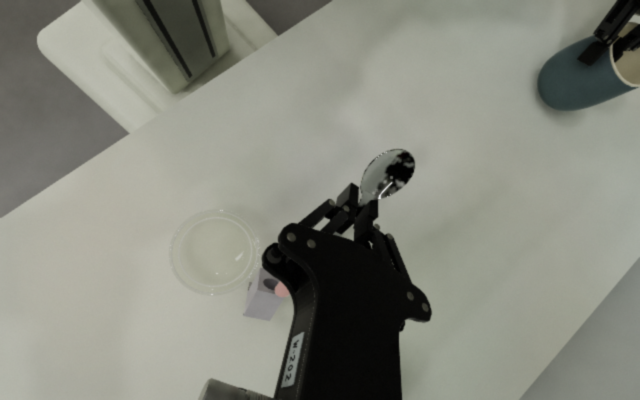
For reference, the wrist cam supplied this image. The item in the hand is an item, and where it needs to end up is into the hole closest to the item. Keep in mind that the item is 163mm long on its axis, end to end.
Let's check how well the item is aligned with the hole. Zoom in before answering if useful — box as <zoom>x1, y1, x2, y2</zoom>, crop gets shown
<zoom>230, 270, 330, 370</zoom>
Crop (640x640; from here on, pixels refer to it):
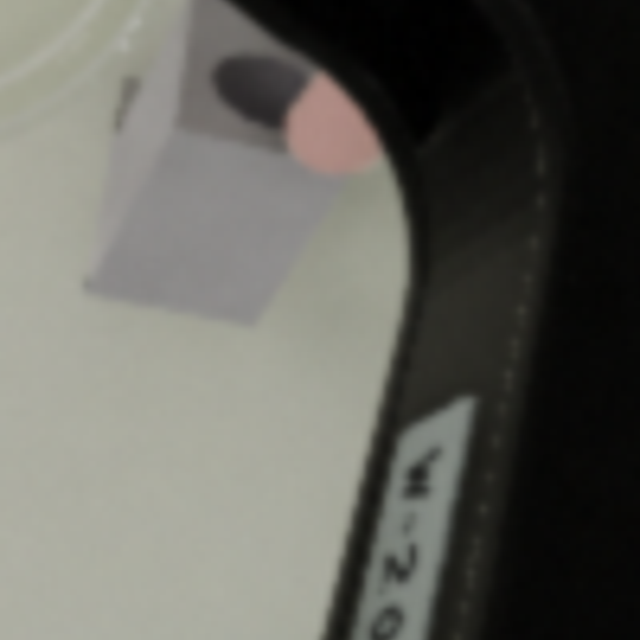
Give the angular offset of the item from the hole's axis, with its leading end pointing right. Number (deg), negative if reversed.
-8
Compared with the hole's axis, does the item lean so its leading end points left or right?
Left
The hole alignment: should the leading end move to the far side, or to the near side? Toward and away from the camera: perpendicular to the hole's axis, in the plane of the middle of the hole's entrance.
Far side
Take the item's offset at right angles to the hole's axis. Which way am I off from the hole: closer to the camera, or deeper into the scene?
Closer to the camera.
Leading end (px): (315, 155)
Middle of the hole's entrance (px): (268, 91)
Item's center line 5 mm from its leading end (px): (331, 137)
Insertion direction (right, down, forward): [-0.44, 0.76, 0.48]
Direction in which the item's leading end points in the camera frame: [-0.53, 0.67, 0.52]
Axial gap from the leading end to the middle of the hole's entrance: 1.7 mm
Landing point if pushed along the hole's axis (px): (310, 162)
